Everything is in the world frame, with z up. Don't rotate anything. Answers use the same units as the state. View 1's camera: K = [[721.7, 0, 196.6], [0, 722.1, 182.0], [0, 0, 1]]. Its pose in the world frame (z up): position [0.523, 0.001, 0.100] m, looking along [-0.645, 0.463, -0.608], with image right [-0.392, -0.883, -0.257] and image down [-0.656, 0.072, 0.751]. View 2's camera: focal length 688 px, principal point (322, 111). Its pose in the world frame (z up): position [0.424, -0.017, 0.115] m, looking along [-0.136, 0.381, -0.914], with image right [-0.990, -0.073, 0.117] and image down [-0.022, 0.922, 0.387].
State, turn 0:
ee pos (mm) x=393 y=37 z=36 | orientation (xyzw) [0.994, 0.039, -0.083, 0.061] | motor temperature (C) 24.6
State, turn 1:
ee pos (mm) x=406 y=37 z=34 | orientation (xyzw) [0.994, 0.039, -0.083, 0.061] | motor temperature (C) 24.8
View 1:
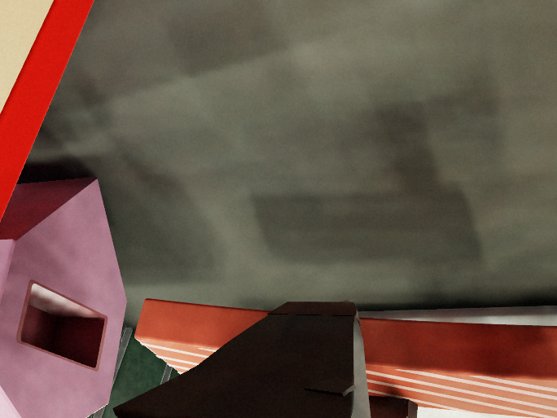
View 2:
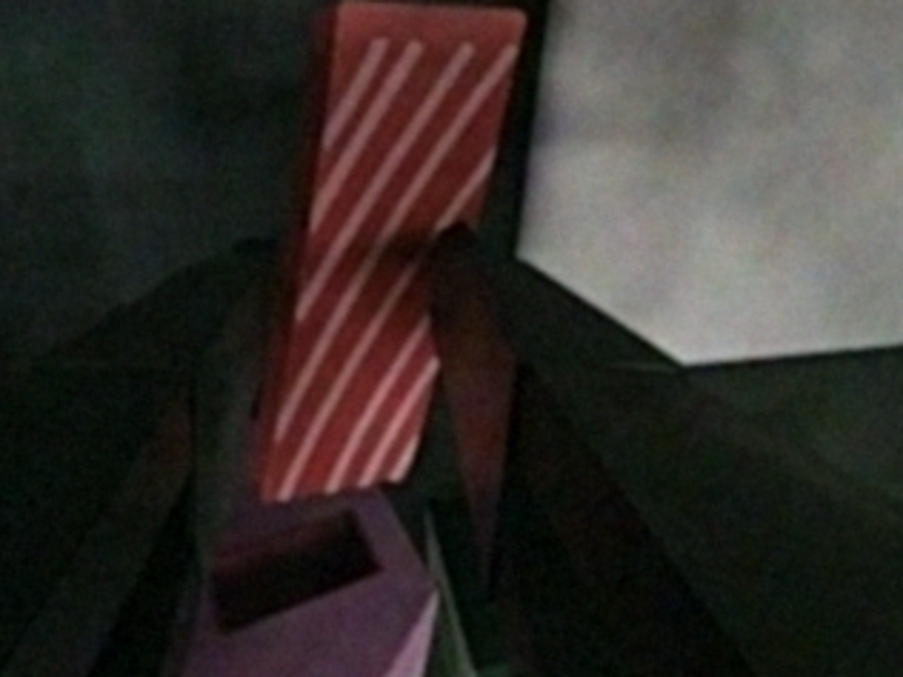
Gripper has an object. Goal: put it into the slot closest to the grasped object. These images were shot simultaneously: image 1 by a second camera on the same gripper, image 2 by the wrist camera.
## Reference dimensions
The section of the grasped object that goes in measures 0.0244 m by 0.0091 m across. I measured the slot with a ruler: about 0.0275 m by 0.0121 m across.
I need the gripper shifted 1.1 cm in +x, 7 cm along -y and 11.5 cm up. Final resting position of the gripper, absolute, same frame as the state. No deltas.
x=417 y=-33 z=149
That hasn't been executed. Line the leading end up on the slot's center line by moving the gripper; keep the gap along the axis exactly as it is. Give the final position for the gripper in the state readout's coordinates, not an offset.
x=411 y=37 z=35
